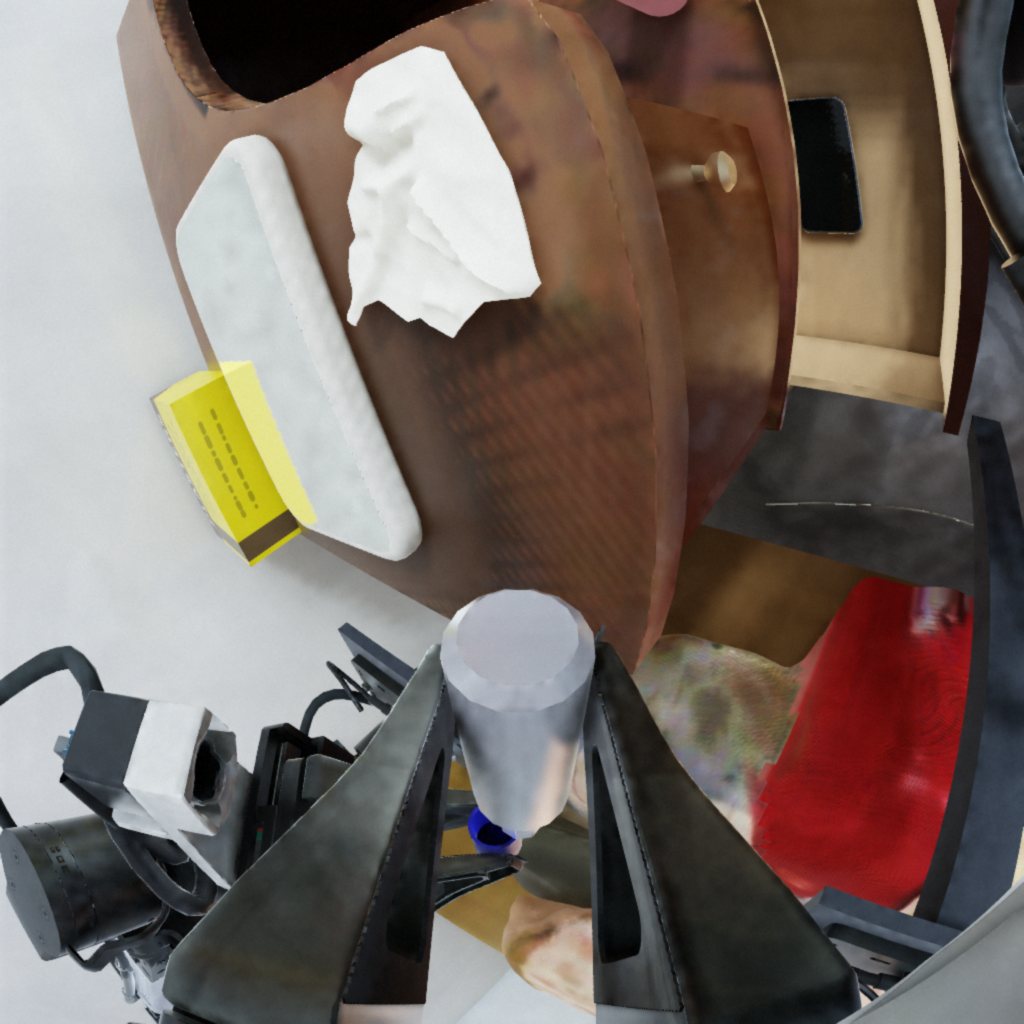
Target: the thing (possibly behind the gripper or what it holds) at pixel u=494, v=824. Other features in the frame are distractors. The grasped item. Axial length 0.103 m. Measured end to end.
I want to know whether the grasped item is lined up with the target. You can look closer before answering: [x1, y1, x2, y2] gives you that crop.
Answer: [440, 730, 590, 880]
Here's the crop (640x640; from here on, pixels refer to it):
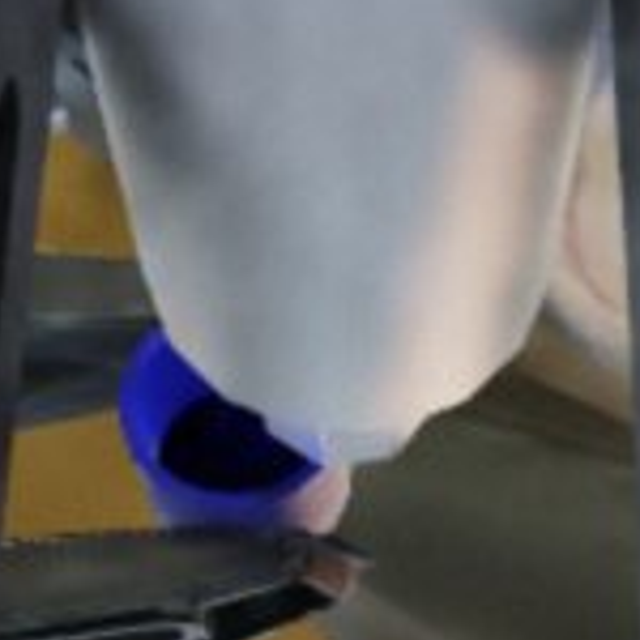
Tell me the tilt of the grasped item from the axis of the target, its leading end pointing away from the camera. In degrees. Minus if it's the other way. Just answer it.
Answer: 0
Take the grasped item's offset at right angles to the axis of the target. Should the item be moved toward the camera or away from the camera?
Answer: away from the camera
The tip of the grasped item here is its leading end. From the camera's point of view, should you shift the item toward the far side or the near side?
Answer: The far side
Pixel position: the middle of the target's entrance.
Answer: [232, 404]
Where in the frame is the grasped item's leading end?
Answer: [345, 386]
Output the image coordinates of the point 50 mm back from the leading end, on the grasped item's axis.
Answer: [337, 140]
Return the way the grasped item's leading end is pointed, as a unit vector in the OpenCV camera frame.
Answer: [0.02, 0.77, 0.63]
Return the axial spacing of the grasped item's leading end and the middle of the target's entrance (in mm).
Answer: 5.4 mm
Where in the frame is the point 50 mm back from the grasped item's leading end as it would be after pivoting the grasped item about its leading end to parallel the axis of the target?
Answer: [335, 137]
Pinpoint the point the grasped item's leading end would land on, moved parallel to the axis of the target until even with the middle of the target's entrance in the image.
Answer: [345, 405]
